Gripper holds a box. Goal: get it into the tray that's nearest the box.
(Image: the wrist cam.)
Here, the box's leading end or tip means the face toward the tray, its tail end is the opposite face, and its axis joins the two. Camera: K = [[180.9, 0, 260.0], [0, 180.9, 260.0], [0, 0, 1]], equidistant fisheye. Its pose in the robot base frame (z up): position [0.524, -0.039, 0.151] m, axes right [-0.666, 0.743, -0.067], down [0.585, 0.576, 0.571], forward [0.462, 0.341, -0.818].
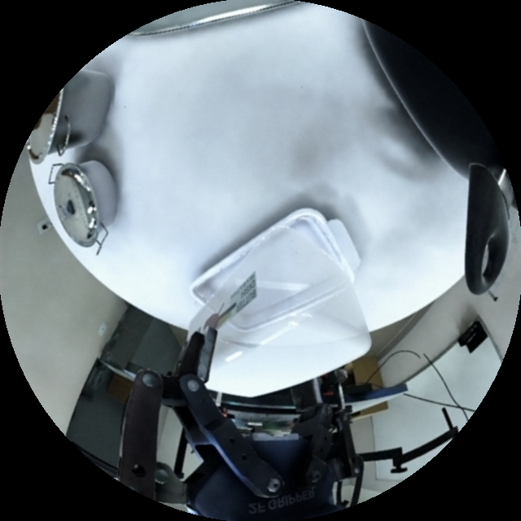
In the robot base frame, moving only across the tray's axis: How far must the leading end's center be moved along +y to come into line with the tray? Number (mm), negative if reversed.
2.9

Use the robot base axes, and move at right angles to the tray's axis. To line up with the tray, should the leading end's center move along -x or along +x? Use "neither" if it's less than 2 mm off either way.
-x

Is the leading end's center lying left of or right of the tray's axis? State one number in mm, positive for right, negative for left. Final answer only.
-4.4

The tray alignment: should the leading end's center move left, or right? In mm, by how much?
4.4 mm right

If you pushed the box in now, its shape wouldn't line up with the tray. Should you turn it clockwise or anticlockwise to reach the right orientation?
Turn it clockwise.

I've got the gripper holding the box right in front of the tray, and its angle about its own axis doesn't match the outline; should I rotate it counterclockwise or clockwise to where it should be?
Rotate it 14° clockwise.

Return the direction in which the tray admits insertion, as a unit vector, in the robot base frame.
[0.00, 0.00, -1.00]

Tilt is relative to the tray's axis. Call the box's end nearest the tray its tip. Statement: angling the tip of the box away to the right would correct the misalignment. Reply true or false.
true

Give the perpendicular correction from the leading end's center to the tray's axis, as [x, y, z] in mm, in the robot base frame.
[-3.3, 2.9, 0.0]

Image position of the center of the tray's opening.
(267, 289)

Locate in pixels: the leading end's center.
(261, 309)

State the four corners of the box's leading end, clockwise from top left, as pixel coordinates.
(282, 215), (356, 280), (252, 351), (186, 325)

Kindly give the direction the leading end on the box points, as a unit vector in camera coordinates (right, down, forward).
[-0.01, -0.58, 0.81]

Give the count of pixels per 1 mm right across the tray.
1.0

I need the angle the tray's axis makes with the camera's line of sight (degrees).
44

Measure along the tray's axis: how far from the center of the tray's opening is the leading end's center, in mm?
24.8 mm

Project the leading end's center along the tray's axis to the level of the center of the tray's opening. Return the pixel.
(263, 289)

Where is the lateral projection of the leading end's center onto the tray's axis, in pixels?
(266, 309)
